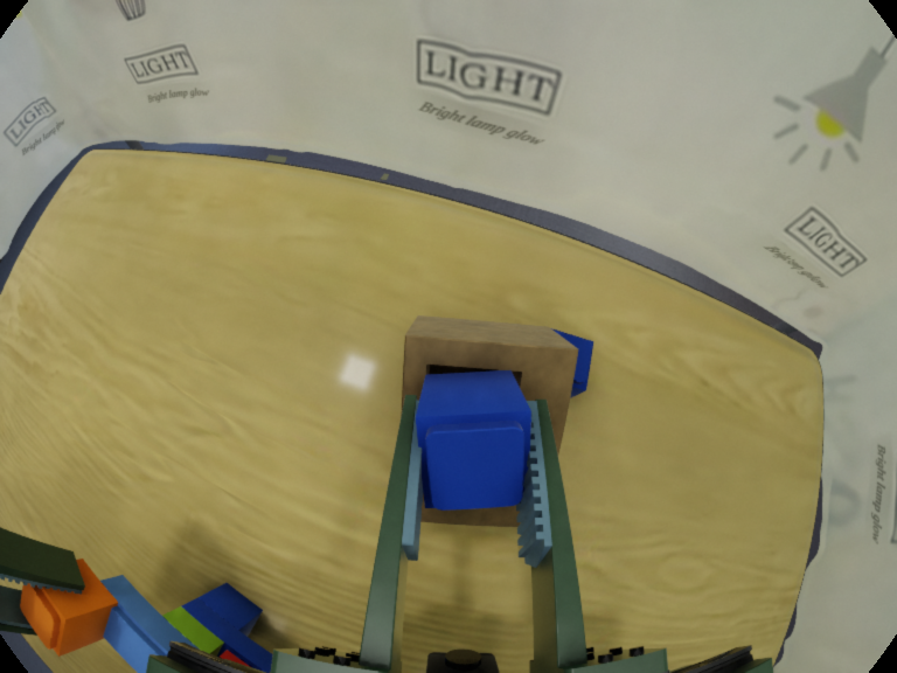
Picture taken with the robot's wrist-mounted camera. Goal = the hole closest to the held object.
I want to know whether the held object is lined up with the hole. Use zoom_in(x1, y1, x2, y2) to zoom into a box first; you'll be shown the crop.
zoom_in(380, 300, 560, 480)
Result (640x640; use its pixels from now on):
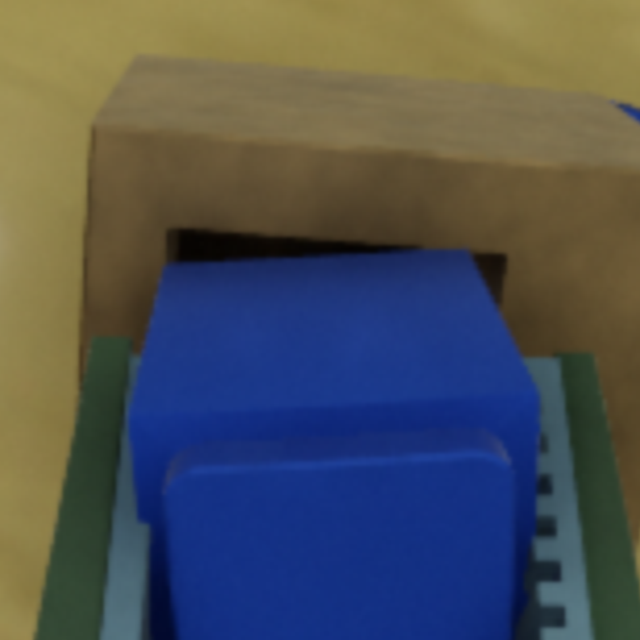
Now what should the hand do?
Turn the held object 8° clockwise, as seen from its rear end. Then guide it straight in.
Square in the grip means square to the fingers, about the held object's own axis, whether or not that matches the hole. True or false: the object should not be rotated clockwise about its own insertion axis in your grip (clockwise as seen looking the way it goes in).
False
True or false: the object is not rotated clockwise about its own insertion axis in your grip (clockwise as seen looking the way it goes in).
True
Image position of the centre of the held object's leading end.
(322, 396)
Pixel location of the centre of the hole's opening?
(322, 398)
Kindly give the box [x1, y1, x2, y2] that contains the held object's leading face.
[162, 246, 468, 531]
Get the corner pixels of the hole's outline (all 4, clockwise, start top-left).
(167, 226), (507, 253), (461, 551), (147, 529)
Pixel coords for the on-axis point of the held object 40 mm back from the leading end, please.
(341, 591)
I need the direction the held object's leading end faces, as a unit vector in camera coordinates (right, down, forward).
[0.01, -0.20, 0.98]
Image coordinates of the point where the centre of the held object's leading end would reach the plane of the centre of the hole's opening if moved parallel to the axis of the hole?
(321, 393)
